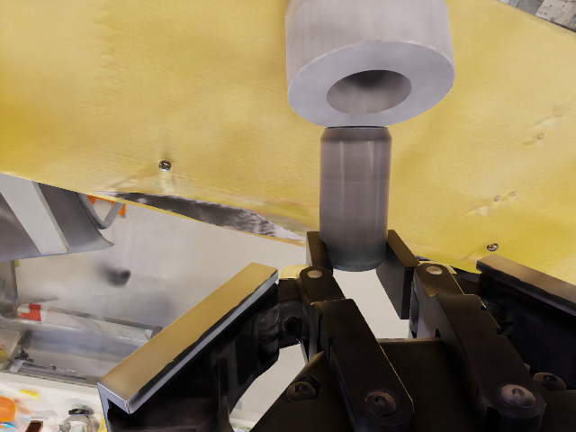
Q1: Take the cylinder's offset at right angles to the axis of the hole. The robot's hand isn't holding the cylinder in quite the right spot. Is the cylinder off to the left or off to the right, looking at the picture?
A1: It's off to the left.
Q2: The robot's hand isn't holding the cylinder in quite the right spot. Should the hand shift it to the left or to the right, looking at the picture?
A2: It should shift it to the right.
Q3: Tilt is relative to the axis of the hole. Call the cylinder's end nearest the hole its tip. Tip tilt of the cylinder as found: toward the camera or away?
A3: As found, the tip is tilted 28° toward the camera.
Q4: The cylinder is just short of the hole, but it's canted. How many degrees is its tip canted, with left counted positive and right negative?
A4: -6°
